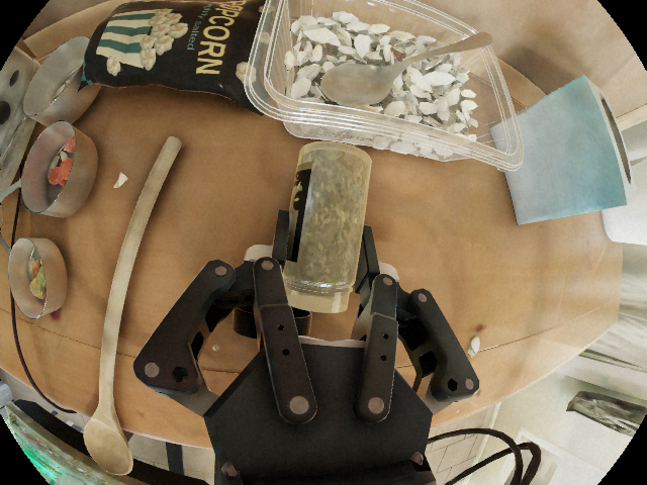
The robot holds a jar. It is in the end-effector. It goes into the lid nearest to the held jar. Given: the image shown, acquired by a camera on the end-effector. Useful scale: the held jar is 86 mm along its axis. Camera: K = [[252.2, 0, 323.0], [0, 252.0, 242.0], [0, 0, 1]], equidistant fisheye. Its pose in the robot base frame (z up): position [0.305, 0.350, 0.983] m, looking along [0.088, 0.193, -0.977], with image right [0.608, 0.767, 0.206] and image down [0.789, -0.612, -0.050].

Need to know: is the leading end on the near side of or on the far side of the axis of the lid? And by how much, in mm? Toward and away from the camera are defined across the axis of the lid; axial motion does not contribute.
Hard to tell from this view: probably between 5.0 mm to the near side and 7.0 mm to the far side. A closer look or another angle would help.
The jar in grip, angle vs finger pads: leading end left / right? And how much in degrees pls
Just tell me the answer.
right, 1°
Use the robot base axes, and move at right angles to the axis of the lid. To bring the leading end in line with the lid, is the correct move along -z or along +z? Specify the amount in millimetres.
Unclear from this view: somewhere between 13.0 mm -z and 1.0 mm -z. I'd look again from closer, or from another side.
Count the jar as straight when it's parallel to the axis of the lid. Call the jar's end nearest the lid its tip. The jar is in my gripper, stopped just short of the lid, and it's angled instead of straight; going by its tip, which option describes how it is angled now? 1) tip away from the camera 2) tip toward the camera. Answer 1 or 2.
1
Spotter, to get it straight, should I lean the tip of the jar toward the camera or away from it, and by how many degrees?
Toward the camera, 4°
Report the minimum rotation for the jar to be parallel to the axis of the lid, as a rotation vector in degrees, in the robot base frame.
[-3, -3, 1]
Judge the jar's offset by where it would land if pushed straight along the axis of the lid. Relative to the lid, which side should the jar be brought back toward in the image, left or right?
Left
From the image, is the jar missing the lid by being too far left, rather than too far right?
No
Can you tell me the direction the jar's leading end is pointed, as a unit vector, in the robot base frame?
[0.69, -0.72, -0.06]
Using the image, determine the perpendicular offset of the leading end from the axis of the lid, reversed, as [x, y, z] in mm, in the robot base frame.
[-15.9, -15.7, -2.5]
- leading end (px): (313, 303)
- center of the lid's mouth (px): (273, 308)
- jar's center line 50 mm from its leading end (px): (326, 215)
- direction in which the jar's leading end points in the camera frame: [-0.15, 0.99, -0.02]
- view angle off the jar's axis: 77°
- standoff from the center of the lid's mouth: 5.9 mm
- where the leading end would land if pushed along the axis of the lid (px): (312, 313)
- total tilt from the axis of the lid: 5°
